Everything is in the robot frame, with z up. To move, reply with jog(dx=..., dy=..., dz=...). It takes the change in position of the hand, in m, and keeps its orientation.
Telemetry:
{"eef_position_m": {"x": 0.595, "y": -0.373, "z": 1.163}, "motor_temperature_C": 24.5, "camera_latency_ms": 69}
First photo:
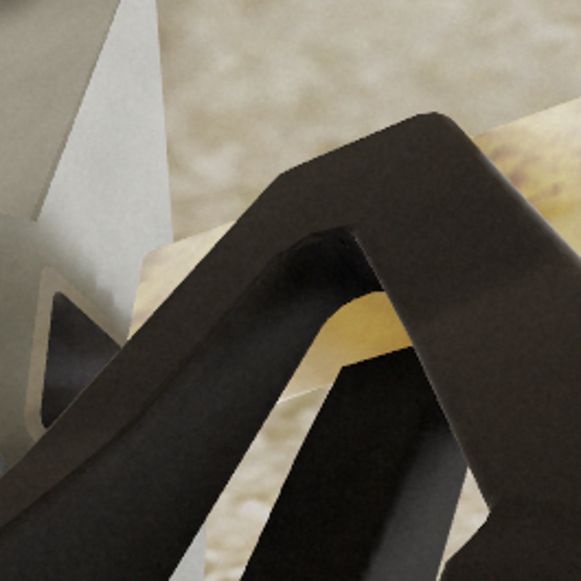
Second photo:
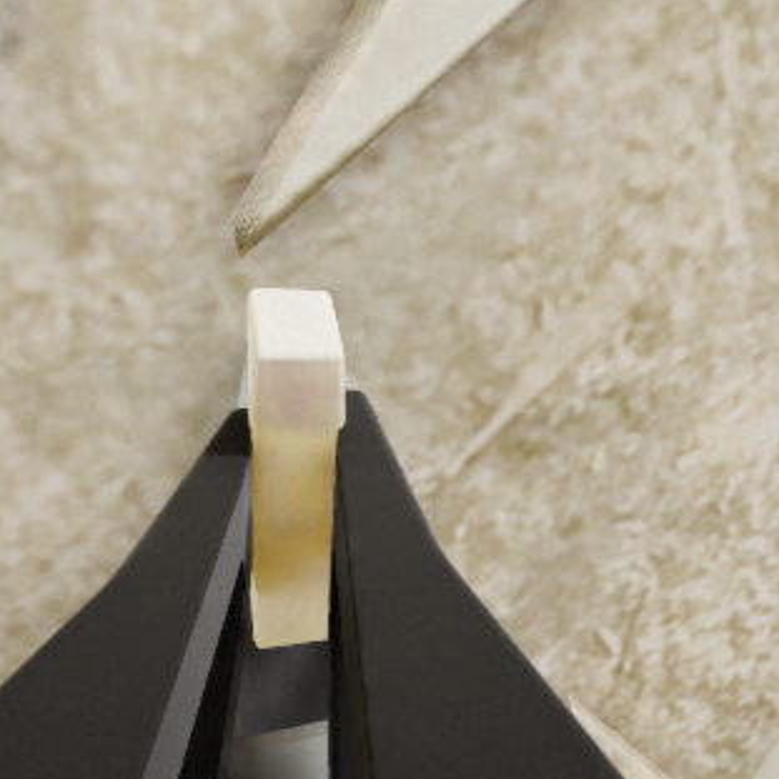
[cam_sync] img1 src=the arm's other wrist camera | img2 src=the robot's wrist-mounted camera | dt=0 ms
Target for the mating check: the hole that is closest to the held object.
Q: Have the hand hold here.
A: jog(dx=0.000, dy=0.000, dz=0.000)
